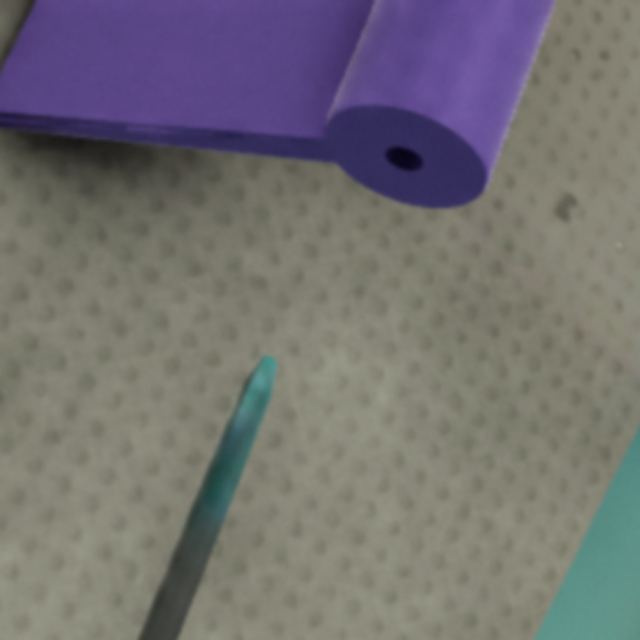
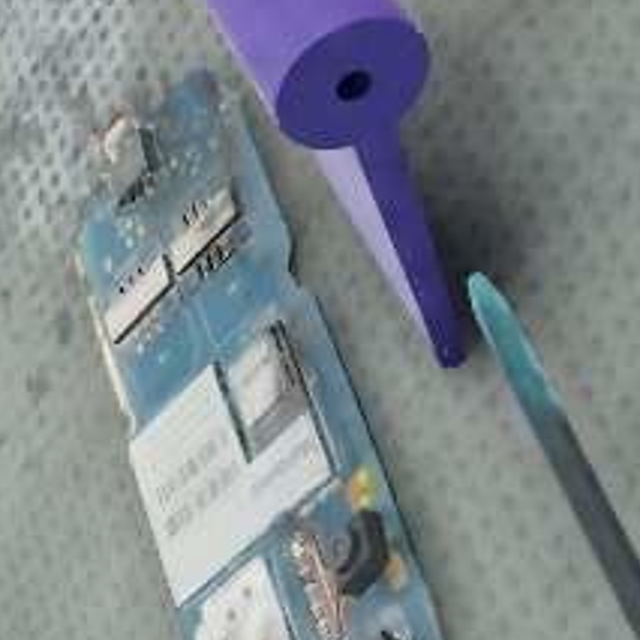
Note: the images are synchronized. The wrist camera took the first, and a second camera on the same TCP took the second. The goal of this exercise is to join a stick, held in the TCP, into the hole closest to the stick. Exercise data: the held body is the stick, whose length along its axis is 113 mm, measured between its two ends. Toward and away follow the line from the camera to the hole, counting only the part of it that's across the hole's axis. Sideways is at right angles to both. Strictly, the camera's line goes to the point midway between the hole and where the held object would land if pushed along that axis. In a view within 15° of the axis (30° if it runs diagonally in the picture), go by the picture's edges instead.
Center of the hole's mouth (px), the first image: (404, 159)
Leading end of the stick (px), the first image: (268, 360)
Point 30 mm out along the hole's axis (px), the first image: (312, 393)
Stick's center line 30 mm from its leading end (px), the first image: (170, 605)
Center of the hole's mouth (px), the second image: (354, 86)
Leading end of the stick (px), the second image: (475, 279)
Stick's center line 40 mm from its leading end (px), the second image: (620, 564)
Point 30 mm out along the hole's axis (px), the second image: (471, 266)
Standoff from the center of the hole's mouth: 26.8 mm
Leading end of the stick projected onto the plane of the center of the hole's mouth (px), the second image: (373, 121)
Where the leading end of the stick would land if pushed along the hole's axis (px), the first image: (350, 157)
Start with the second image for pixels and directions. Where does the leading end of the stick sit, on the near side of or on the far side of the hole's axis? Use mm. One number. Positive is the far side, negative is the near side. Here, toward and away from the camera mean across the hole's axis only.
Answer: 7.0
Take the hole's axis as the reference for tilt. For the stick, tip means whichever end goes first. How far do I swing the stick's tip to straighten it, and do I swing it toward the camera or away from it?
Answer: 4°, toward the camera
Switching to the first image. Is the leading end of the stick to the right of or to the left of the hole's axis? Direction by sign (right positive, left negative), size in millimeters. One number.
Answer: -5.7
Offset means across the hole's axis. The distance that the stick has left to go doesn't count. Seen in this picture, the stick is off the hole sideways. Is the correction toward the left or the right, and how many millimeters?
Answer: Toward the right, 5.7 mm
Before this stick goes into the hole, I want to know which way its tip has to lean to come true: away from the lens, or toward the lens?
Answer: Toward the lens
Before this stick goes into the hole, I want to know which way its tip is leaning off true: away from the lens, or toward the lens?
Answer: Away from the lens
